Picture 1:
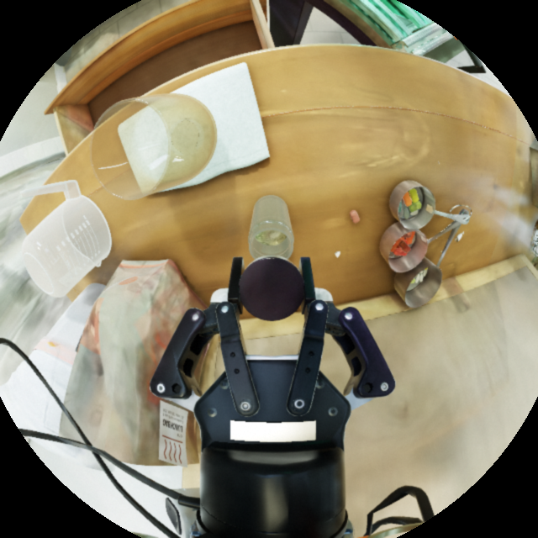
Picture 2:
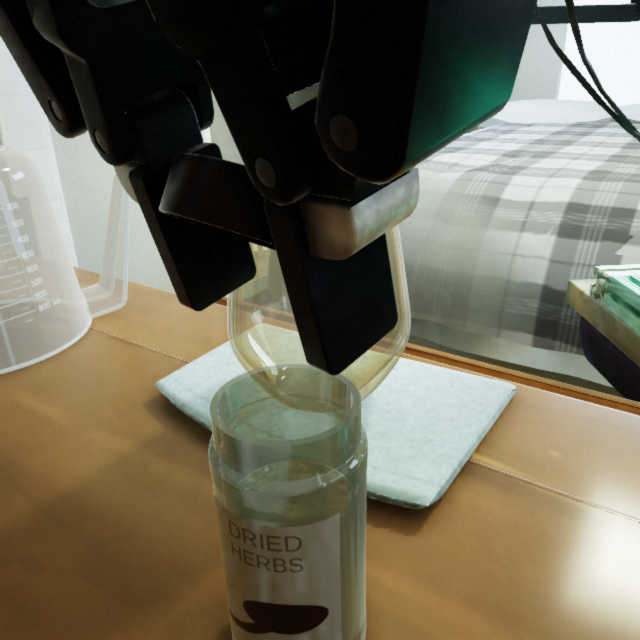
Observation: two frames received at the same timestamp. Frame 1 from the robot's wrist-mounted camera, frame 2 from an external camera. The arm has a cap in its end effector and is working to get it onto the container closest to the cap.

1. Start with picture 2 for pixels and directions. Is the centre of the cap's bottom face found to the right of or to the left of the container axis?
left
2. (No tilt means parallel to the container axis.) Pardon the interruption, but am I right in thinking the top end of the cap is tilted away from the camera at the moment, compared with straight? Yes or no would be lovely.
Yes
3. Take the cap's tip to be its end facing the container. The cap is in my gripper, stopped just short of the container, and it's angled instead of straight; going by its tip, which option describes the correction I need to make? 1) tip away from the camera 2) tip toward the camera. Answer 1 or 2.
1
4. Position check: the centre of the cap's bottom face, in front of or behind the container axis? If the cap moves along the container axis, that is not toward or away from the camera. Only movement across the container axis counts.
in front
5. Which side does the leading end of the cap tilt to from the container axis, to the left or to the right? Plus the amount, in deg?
20.8 deg left
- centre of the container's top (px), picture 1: [271, 247]
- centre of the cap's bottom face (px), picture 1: [271, 285]
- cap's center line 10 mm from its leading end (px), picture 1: [271, 290]
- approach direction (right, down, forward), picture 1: [0.00, -0.61, 0.79]
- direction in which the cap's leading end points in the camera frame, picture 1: [0.02, -0.19, 0.98]
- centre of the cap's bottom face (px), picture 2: [259, 242]
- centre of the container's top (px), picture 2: [285, 400]
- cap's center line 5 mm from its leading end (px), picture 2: [265, 220]
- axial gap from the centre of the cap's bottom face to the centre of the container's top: 42.6 mm
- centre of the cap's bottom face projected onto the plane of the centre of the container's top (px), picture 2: [271, 408]
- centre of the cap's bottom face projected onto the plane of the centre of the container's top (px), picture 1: [271, 252]
